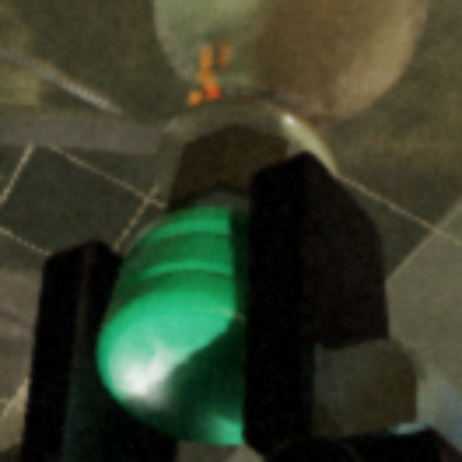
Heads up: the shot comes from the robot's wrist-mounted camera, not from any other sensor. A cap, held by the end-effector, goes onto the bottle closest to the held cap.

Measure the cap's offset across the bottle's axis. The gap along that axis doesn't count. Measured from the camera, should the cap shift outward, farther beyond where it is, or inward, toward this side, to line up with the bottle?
Outward
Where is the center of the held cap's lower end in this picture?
[222, 284]
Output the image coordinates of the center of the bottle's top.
[229, 244]
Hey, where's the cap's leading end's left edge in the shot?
[123, 261]
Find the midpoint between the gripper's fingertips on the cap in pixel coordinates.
[219, 248]
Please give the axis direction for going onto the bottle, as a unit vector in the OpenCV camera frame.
[0.18, -0.69, 0.71]
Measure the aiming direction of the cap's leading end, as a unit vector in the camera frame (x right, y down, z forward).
[0.18, -0.69, 0.70]
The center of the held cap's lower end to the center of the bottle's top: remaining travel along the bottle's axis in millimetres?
10 mm
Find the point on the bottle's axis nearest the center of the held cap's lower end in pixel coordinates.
[218, 293]
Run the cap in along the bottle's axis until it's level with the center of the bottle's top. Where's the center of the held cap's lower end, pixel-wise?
[233, 235]
